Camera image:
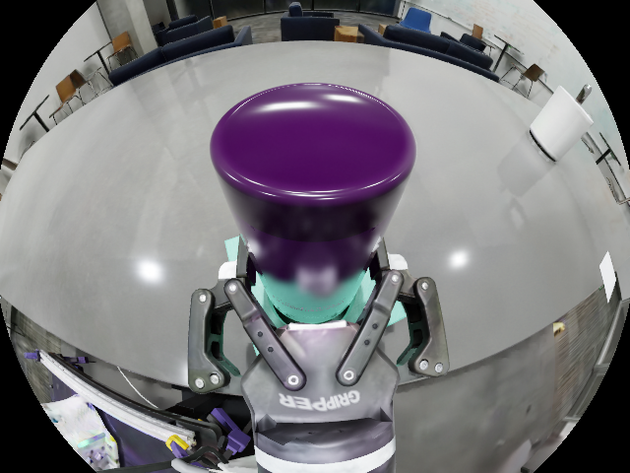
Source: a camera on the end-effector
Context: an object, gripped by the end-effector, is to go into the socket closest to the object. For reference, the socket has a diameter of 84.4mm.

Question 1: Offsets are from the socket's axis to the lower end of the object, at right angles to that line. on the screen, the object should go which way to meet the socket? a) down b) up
a
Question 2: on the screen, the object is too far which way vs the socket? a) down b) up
b
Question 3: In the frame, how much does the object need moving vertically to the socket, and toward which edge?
7.9 mm, toward the bottom edge
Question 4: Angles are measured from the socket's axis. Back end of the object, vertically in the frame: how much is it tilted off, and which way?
5°, up
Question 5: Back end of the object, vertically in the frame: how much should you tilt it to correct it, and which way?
5°, down
